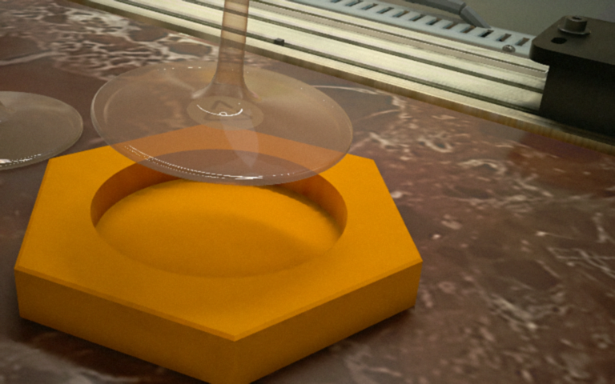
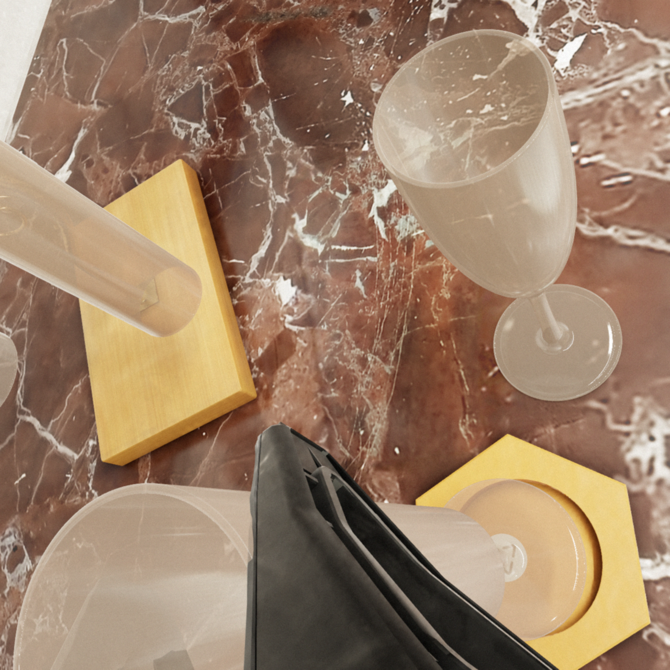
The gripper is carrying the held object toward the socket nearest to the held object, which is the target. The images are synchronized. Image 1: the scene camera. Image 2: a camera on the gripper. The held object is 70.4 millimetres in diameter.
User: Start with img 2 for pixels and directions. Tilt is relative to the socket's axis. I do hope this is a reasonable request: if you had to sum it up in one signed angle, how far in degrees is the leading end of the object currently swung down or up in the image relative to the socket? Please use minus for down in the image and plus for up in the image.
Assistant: +4.6°
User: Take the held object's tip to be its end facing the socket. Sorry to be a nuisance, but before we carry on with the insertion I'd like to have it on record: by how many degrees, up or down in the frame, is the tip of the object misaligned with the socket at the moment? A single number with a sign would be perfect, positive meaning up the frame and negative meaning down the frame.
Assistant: +4.6°
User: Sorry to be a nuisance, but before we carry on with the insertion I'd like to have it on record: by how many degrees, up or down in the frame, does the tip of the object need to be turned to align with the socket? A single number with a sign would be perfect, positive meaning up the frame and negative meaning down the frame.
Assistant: -4.6°
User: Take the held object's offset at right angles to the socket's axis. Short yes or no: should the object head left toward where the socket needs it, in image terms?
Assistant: No
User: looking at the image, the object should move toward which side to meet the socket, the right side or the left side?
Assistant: the right side
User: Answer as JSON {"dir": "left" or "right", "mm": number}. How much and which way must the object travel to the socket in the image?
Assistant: {"dir": "right", "mm": 2.7}
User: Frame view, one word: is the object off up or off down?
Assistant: down
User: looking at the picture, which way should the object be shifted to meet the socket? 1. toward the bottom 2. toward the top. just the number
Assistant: 2
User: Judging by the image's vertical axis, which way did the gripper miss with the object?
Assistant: Down
